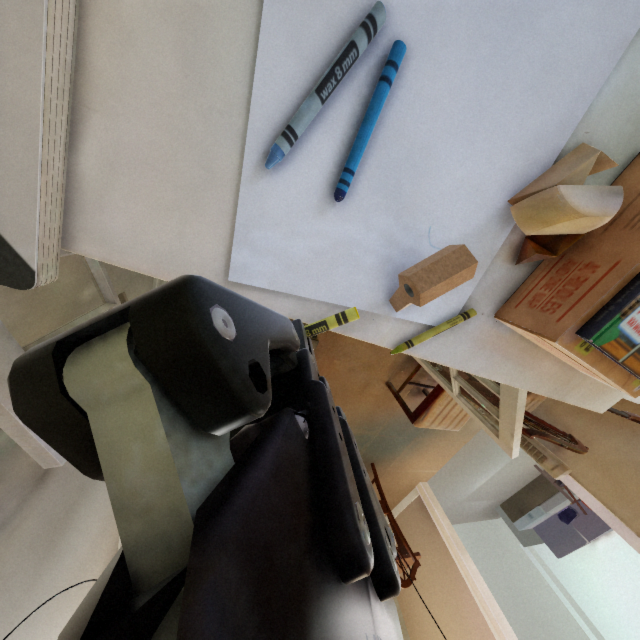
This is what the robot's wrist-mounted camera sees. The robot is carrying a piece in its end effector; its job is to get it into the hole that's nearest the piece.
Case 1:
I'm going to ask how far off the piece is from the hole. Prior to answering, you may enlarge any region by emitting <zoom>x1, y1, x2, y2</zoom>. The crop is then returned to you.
<zoom>310, 230, 470, 390</zoom>
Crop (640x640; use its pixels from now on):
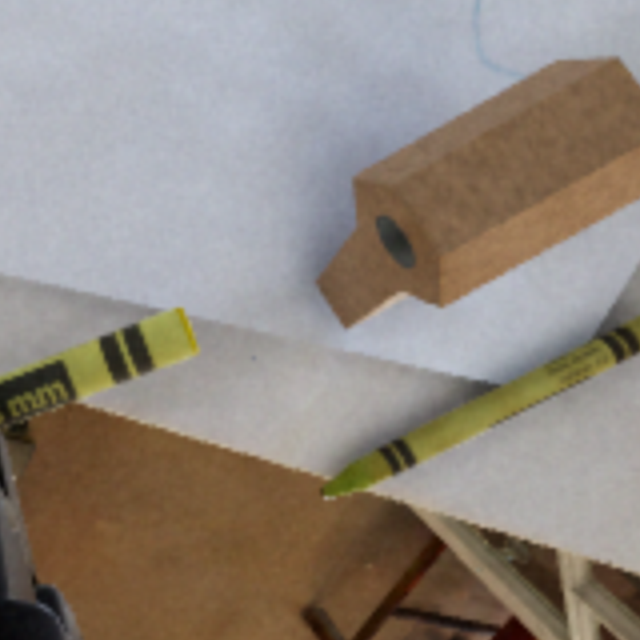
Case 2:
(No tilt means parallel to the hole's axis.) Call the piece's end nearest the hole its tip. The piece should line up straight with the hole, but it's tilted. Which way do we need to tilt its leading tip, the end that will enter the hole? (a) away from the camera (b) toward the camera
a
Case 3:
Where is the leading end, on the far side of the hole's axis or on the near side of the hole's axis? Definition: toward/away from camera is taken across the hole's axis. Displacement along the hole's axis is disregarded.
near side
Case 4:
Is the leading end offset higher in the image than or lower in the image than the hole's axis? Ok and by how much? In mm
3.8 mm higher
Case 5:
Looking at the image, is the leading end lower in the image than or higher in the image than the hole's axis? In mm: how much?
3.8 mm higher
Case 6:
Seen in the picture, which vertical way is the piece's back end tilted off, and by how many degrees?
Up, 9°
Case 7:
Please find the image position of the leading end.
(190, 329)
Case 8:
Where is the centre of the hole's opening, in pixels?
(395, 242)
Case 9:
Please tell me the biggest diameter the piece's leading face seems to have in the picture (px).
52
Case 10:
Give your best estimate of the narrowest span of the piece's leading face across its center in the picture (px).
2
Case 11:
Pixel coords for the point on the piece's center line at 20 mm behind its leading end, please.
(70, 375)
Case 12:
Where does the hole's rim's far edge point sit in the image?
(386, 246)
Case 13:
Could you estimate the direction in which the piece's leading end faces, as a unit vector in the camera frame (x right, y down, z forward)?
[0.92, -0.36, -0.15]
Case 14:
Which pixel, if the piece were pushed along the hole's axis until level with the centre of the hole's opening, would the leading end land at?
(400, 210)
